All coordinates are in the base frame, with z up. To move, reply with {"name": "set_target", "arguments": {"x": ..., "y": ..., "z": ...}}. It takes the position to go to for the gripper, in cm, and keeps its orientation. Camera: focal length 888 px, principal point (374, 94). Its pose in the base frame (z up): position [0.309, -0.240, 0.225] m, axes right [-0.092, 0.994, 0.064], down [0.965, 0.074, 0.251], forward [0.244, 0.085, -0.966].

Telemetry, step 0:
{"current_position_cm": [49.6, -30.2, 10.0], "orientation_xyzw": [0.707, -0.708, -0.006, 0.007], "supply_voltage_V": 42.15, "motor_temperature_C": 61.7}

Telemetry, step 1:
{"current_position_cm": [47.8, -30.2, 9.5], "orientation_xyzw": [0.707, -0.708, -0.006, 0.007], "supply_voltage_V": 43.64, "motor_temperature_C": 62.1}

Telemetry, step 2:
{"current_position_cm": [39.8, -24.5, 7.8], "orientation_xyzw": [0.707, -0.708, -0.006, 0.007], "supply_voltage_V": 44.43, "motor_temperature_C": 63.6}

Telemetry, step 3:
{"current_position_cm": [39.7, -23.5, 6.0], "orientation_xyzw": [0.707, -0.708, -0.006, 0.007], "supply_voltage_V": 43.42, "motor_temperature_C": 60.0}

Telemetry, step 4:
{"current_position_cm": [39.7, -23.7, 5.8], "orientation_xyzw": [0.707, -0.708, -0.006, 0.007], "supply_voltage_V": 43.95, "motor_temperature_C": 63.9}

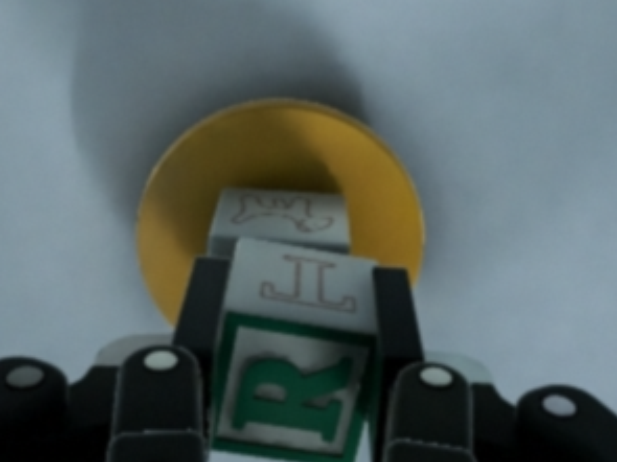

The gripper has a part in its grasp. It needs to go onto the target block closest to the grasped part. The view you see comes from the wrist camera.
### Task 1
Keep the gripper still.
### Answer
{"name": "set_target", "arguments": {"x": 39.7, "y": -23.7, "z": 5.8}}
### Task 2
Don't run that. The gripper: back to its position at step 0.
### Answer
{"name": "set_target", "arguments": {"x": 49.6, "y": -30.2, "z": 10.0}}
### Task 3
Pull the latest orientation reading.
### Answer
[0.707, -0.708, -0.006, 0.007]
